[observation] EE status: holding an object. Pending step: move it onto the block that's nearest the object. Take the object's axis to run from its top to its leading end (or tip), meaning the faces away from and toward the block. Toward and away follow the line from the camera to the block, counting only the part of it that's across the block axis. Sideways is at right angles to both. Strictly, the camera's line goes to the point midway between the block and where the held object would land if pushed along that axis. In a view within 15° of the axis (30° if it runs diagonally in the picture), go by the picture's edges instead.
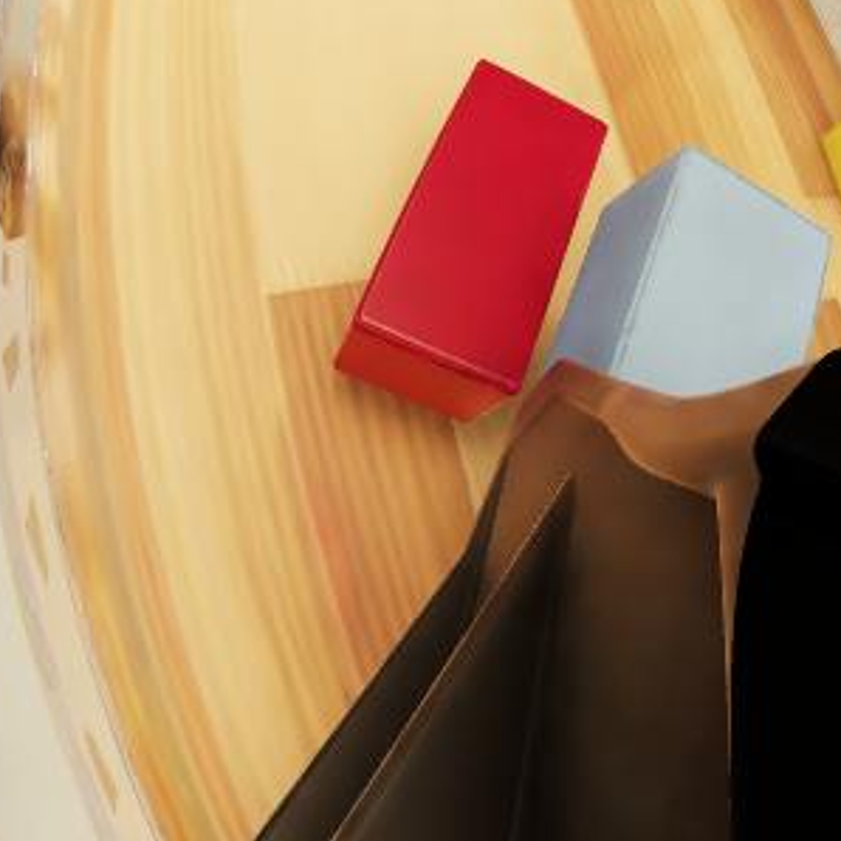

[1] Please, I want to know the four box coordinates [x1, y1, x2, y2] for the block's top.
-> [348, 52, 614, 397]

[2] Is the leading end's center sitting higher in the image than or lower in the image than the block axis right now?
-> Lower

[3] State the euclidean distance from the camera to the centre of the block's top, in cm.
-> 12.4 cm

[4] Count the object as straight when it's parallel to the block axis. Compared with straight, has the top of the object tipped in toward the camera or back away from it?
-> It has tipped 6 degrees in toward the camera.

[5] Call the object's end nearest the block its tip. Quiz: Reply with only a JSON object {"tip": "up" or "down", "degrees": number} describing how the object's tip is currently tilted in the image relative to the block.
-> {"tip": "up", "degrees": 3}

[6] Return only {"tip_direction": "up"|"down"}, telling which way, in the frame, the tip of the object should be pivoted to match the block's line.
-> {"tip_direction": "down"}

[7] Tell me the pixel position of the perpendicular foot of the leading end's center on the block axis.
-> (510, 190)

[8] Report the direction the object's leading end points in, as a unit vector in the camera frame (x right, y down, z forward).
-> [-0.41, 0.11, 0.91]

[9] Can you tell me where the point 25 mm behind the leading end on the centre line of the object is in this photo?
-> (704, 382)

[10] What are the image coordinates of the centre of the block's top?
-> (497, 206)

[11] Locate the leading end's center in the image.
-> (617, 401)

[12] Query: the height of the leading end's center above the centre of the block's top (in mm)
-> 6.1 mm
